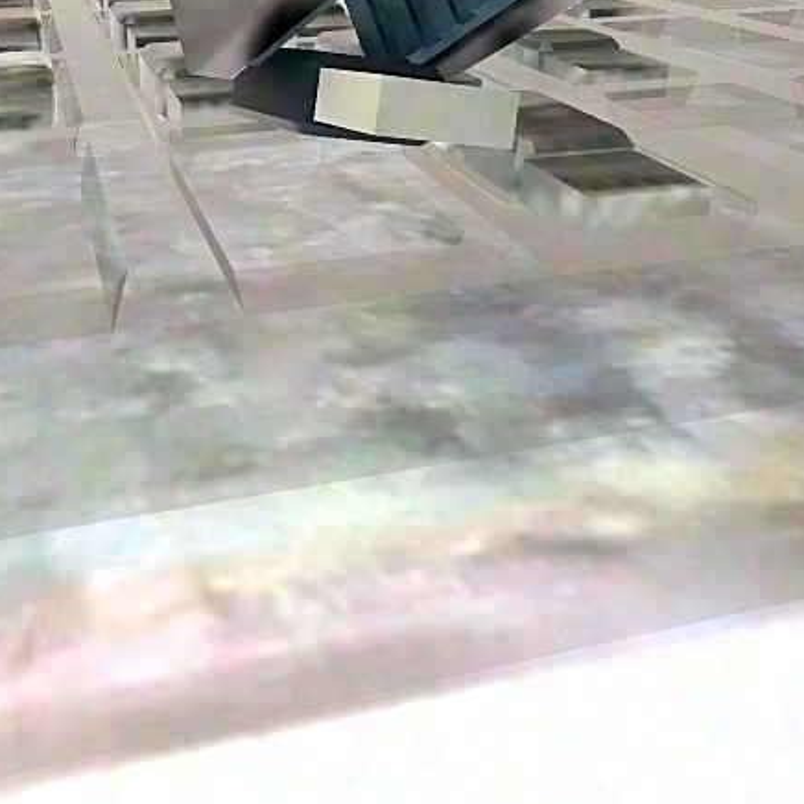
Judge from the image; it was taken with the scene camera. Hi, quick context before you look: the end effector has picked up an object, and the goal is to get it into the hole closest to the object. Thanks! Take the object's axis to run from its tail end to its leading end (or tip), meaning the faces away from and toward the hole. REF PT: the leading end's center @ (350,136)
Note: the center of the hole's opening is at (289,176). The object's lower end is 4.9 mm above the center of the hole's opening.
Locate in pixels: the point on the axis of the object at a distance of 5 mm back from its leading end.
(357,81)

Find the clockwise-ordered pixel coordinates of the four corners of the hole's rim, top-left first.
(157,131), (325,116), (475,241), (233,270)

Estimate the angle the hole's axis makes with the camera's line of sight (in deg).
69.0°

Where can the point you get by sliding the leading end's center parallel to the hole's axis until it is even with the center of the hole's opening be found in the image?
(348,188)

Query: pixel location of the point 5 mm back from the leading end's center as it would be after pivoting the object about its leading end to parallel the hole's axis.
(351,82)

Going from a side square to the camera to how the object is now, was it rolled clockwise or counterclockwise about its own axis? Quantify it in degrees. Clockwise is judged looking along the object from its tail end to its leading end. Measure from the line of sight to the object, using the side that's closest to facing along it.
Counterclockwise, 28.6°

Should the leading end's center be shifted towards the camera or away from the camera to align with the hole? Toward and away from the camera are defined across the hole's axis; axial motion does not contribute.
Away

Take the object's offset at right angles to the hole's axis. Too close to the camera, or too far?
Too close.

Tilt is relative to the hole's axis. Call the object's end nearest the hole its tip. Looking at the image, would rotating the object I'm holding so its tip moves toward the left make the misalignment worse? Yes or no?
Yes

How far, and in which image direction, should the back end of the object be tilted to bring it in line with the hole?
6.5° to the left

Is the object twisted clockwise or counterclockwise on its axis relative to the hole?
Counterclockwise

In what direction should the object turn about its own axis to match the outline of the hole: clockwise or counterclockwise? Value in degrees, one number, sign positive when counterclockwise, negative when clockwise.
-5.6

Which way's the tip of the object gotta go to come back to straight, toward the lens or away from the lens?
Away
